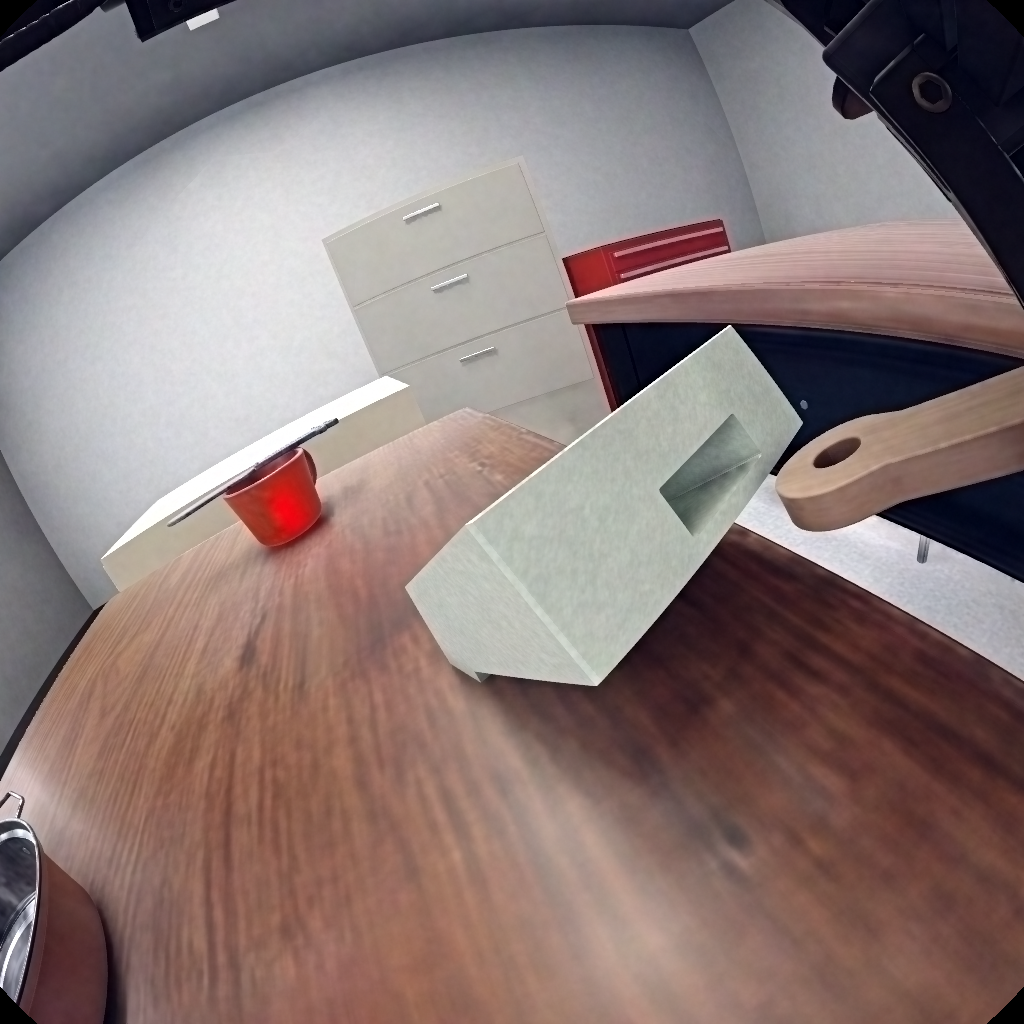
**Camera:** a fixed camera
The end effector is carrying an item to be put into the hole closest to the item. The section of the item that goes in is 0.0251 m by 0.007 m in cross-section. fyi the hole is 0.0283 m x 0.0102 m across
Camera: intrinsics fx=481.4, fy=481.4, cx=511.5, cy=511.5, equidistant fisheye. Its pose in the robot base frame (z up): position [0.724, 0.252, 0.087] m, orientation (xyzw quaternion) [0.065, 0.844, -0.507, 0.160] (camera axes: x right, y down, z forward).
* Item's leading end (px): [787, 486]
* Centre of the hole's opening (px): [716, 469]
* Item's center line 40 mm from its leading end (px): [992, 424]
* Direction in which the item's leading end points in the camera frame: [-0.40, 0.18, 0.90]
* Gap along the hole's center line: 5.6 mm
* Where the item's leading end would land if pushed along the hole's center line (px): [766, 495]
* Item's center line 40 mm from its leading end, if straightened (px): [981, 396]
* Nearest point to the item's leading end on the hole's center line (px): [738, 458]
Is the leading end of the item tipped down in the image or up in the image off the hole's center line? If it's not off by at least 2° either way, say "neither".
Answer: Up
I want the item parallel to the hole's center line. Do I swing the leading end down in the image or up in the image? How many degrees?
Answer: Down, 6°
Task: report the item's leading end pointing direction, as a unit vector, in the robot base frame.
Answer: [0.61, -0.68, -0.41]
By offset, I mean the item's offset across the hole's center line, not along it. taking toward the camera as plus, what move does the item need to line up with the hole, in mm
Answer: +10.5 mm
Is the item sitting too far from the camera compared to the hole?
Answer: Yes
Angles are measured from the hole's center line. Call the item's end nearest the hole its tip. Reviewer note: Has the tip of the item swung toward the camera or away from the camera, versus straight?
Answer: The tip has swung 2° toward the camera.
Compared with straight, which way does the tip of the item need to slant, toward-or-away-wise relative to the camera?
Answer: Away from the camera
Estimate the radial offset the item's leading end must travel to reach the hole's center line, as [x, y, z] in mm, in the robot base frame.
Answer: [9.6, 1.4, 9.0]
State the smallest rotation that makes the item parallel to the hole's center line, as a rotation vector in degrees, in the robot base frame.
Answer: [5, 4, 0]
